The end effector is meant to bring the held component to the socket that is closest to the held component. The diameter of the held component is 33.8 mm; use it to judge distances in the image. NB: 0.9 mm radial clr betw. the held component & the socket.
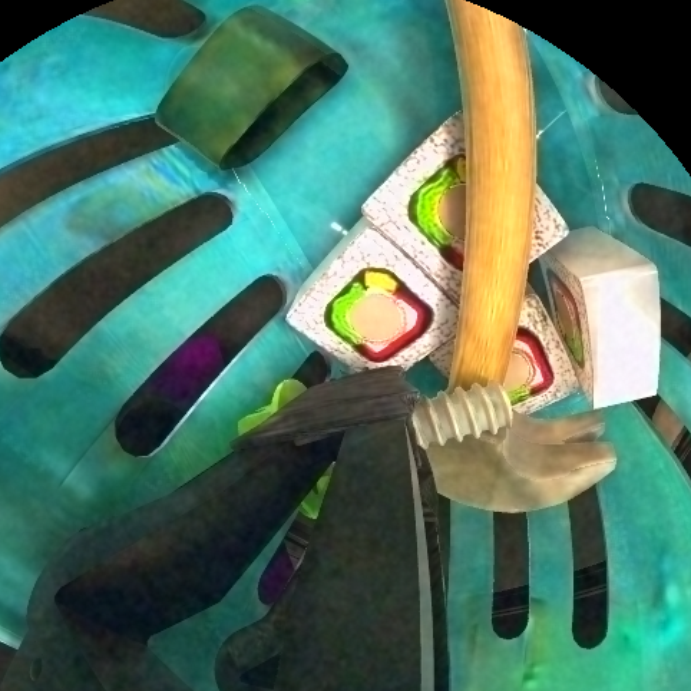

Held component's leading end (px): (265, 457)
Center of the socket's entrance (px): (160, 451)
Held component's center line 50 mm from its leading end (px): (468, 412)
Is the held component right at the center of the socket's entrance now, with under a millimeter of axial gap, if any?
No
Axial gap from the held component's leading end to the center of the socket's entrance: 43.5 mm
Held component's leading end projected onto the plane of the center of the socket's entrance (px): (164, 470)
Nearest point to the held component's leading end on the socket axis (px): (260, 432)
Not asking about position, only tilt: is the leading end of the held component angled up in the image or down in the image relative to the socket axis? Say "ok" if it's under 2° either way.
Down
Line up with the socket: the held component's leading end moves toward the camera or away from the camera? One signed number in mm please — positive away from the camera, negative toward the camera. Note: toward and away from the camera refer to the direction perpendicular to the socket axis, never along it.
-0.3
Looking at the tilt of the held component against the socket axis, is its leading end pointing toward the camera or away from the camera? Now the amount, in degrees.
Toward, 9°
